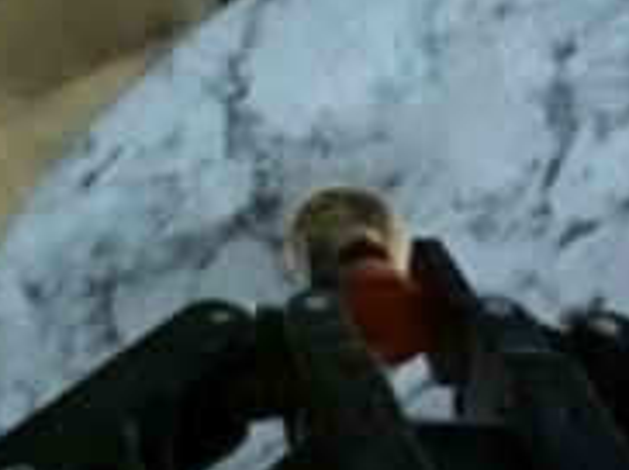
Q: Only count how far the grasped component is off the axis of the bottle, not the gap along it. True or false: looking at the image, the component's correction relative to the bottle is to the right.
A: False
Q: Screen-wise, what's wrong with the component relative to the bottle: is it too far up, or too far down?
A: It's too far down on the screen.
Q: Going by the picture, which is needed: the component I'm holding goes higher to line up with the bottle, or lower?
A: higher
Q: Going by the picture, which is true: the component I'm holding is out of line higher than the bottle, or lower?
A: lower
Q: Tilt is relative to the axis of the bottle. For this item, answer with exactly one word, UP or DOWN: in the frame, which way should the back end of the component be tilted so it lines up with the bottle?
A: UP
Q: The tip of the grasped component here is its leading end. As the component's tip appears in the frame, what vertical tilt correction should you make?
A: Tip tilted down
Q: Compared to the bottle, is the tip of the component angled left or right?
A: Left.
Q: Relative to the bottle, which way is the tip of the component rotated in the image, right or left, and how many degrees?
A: Left, 5.7 degrees
